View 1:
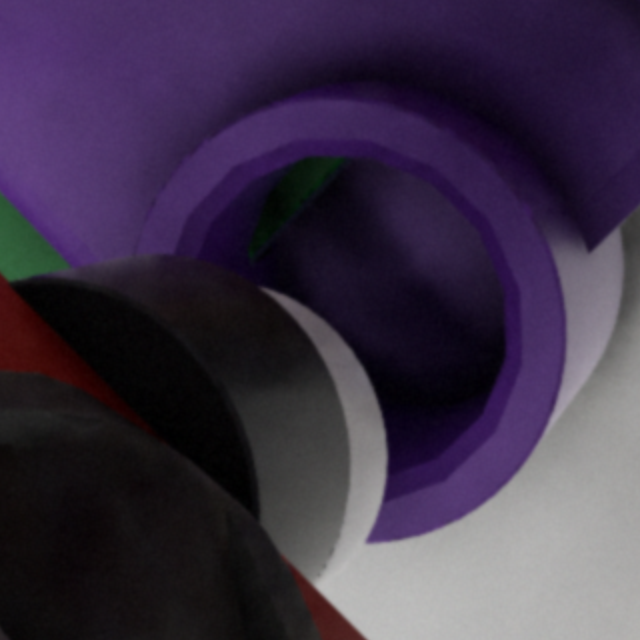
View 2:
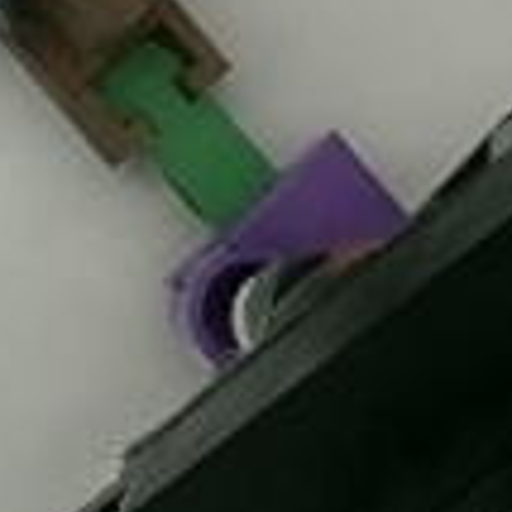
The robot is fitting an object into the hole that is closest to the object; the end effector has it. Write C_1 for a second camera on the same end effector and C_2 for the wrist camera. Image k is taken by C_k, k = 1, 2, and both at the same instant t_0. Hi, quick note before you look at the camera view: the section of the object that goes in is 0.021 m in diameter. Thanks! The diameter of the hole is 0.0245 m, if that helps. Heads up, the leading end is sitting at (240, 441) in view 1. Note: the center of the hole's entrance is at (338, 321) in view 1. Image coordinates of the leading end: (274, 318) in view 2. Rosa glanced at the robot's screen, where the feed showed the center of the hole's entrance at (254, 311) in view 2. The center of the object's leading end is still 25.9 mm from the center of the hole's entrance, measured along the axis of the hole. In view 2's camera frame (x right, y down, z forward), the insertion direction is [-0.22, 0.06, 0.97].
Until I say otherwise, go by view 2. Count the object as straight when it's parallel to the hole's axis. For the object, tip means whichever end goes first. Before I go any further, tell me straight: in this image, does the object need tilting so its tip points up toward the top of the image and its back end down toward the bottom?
Yes
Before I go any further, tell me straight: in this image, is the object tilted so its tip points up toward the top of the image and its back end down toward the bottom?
No
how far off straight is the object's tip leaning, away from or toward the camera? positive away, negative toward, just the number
-4°
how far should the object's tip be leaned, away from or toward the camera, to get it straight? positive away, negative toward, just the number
+4°
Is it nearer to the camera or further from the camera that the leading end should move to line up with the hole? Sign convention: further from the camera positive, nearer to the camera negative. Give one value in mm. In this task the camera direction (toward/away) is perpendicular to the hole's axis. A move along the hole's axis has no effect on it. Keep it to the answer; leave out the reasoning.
2.5
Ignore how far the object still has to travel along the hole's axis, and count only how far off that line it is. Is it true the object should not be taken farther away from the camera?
No
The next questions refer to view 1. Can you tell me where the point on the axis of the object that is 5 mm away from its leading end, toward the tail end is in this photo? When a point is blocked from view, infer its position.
(212, 453)
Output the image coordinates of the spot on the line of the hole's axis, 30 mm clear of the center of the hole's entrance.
(213, 416)
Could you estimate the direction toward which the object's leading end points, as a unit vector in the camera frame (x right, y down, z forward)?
[0.40, 0.00, 0.92]
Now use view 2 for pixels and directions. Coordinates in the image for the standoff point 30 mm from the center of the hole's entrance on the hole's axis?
(290, 317)
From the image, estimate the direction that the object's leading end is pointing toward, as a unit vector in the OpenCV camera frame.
[-0.30, 0.11, 0.95]
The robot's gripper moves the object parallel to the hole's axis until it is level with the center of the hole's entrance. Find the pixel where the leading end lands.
(244, 312)
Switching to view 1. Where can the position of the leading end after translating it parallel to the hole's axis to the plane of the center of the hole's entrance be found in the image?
(345, 356)
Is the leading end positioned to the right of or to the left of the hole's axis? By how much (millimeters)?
right, 0.5 mm
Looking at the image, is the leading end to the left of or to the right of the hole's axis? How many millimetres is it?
right, 0.5 mm
